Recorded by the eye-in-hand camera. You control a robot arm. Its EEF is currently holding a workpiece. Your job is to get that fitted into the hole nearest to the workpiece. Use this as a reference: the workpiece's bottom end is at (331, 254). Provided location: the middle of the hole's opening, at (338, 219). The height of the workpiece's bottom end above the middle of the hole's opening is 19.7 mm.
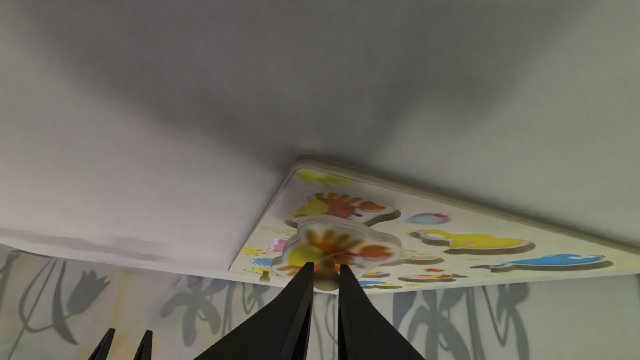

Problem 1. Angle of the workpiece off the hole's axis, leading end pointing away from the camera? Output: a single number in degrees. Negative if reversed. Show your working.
If it were straight, the workpiece would be seen about 78° from end-on
It's seen about 65° from end-on
Its tail end leans 78 - 65 = 13° toward the camera, so its leading end points away from the camera
So: 13

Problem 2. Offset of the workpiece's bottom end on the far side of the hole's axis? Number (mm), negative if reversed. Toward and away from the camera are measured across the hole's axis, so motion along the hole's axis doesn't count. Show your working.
Leading end at (331, 254), hole at (338, 219)
Gap along the axis ≈ 19.7 mm
Pushed straight in, it lands at (334, 212)
Its miss has a component of 6.9 px toward the camera
Scale that way ≈ 0.7 px/mm
Offset = 6.9 / 0.7 = 9.9 mm
So: -9.9

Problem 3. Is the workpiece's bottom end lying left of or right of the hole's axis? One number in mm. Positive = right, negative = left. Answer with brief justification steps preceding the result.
Leading end at (331, 254), hole at (338, 219)
Gap along the axis ≈ 19.7 mm
Pushed straight in, it lands at (334, 212)
Its miss has a component of 4.3 px left
Scale that way ≈ 2.06 px/mm
Offset = 4.3 / 2.06 = 2.1 mm
So: -2.1

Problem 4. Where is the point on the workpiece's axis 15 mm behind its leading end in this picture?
(328, 289)

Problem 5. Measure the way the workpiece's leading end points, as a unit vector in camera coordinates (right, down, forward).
[0.09, -0.76, 0.64]

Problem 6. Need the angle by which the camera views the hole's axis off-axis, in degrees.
71 degrees

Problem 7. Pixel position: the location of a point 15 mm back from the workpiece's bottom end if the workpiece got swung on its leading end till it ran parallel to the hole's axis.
(328, 291)

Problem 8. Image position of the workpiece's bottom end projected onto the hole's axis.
(335, 259)

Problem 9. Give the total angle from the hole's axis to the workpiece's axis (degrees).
13 degrees
